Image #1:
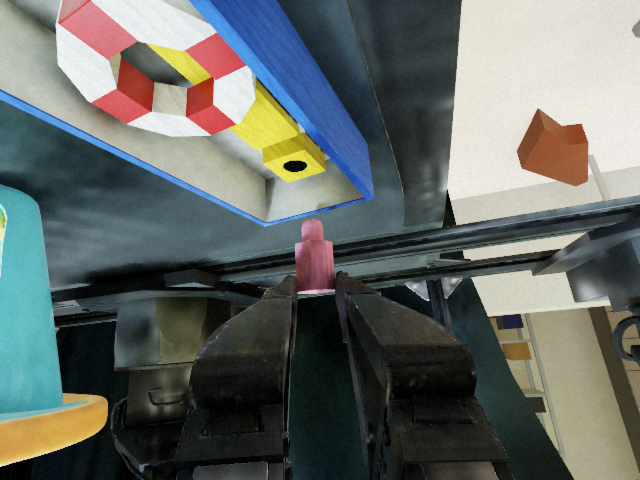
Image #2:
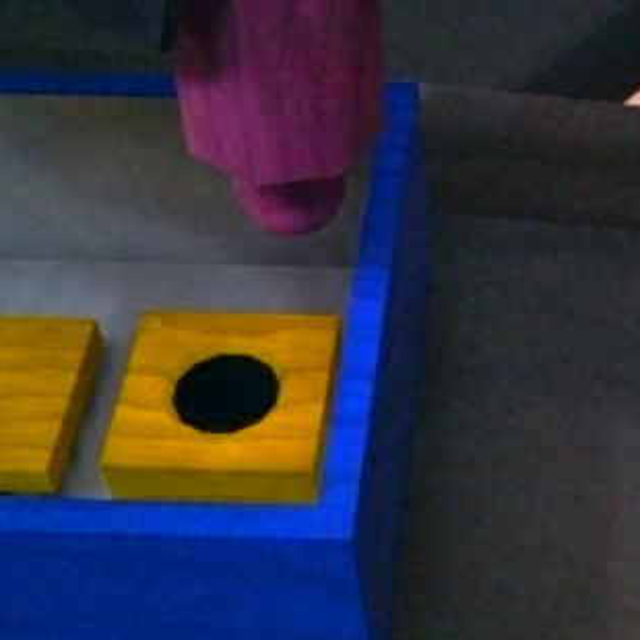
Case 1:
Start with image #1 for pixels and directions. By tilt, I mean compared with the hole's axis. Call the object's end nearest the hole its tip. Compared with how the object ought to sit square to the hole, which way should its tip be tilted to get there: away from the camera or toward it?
Away from the camera
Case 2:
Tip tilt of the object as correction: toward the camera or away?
As correction, the tip should be tilted 3.5° away from the camera.
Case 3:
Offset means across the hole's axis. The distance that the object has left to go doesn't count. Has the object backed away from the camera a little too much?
Yes
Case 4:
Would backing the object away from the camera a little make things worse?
Yes
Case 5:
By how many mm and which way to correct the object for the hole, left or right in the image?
6.0 mm left
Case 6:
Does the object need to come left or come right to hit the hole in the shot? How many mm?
Left, 6.0 mm
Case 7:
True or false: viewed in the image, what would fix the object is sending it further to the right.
False
